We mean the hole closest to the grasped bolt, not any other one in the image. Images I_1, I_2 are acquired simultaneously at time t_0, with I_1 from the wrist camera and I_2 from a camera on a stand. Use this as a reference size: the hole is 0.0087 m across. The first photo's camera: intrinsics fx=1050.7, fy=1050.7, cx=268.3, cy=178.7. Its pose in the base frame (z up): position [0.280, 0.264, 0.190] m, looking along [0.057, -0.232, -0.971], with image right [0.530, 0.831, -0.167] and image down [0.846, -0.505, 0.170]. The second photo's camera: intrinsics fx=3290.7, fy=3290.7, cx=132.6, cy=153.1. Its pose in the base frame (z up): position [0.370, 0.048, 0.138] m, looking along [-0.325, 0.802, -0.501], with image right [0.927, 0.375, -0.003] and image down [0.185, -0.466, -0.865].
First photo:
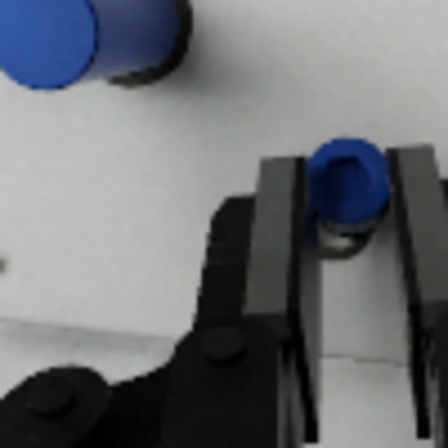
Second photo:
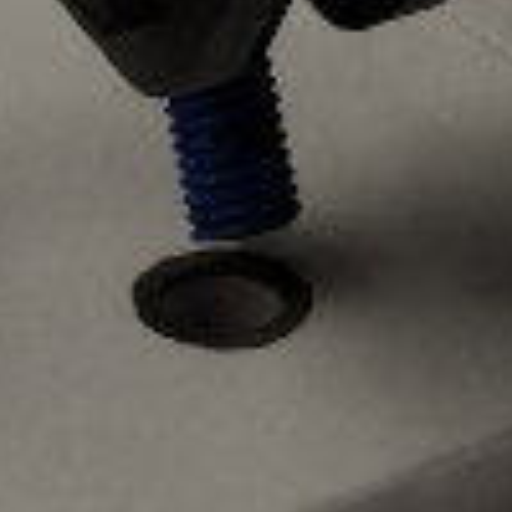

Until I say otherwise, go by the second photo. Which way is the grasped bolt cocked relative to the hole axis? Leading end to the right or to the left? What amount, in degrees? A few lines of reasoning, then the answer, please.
Leading end at (246, 226)
10 mm back along its center line: (218, 88)
If it were straight, that would be at (248, 101)
The difference has a component of 29.9 px to the left
At about 14.53 px/mm, that's 29.9 / 14.53 = 2.1 mm
Its rear end leans asin(2.1 / 10) = 12° that way, so its leading end points to the right
Answer: 12° right

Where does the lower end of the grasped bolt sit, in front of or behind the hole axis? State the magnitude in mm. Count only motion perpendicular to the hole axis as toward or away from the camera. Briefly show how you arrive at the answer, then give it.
The second photo: leading end at (246, 226), hole at (222, 298)
The first photo: leading end at (355, 217), hole at (335, 224)
Let g be the gap along the axis, d the offset away from the second photo's camera, and s the offset to the right in the second photo
s ≈ 1.6 mm
In the second photo it looks 5.0 mm out along the axis: 0.84 g + 0.54 d = 5.0
In the first photo it looks -2.6 mm out along the axis: 0.24 g - 0.95 d + 0.21 s = -2.6
Solving: g = 3.4 mm, d = 4.0 mm
Answer: 4.0 mm behind

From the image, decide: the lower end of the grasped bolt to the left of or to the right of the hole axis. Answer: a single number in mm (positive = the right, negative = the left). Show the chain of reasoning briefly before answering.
Leading end at (246, 226), hole at (222, 298)
Gap along the axis ≈ 3.4 mm
Pushed straight in, it lands at (245, 268)
Its miss has a component of 23.0 px to the right
Scale that way ≈ 14.32 px/mm
Offset = 23.0 / 14.32 = 1.6 mm
Answer: 1.6

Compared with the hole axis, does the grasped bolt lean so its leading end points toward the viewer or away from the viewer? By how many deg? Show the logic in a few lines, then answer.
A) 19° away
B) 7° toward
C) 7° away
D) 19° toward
If it were straight, the grasped bolt would be seen about 59° from end-on
It's seen about 78° from end-on
Its rear end leans 78 - 59 = 19° away from the viewer, so its leading end points toward the viewer
Answer: D
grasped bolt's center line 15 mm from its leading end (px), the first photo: (351, 199)
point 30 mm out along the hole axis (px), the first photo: (313, 269)
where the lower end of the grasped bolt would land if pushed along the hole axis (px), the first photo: (357, 213)

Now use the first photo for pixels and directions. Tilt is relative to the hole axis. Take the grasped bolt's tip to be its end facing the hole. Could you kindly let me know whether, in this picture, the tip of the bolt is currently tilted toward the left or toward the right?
The tip is tilted toward the left.

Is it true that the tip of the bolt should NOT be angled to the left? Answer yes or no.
yes
